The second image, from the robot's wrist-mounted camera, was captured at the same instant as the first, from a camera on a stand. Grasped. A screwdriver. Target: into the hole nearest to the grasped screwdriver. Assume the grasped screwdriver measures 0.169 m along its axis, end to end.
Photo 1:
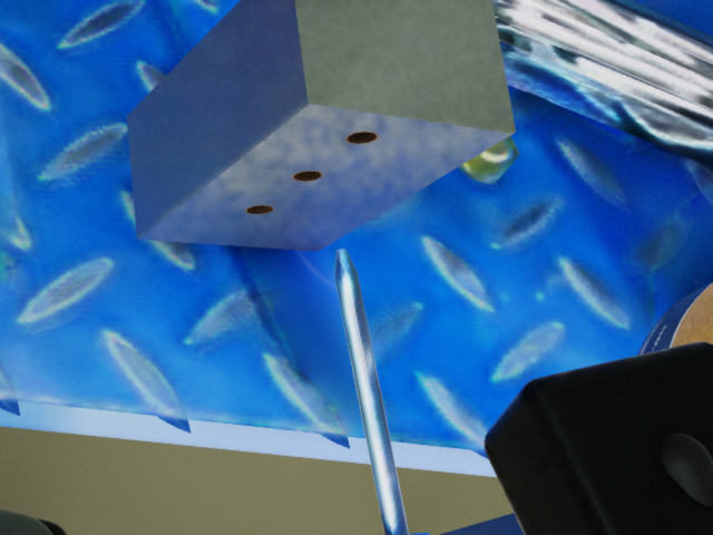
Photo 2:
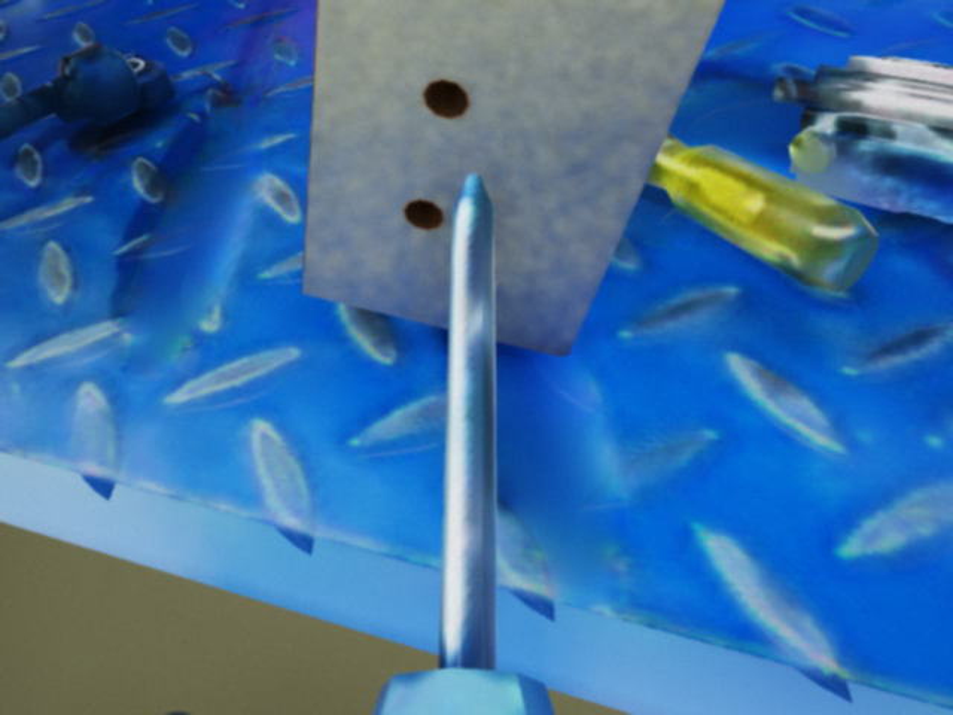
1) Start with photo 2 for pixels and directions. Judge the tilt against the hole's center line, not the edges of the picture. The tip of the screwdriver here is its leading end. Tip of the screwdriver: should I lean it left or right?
Right.

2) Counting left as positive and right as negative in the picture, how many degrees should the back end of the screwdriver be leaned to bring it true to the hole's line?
10°

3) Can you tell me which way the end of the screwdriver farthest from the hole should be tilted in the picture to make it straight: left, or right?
Left

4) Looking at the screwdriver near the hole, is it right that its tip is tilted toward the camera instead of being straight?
Yes

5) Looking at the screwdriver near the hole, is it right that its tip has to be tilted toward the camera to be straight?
No

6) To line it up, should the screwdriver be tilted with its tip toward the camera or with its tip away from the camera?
Tilt it 7° with its tip away from the camera.

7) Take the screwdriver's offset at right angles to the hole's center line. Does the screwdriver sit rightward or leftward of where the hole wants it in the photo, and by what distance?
Rightward, 7 mm
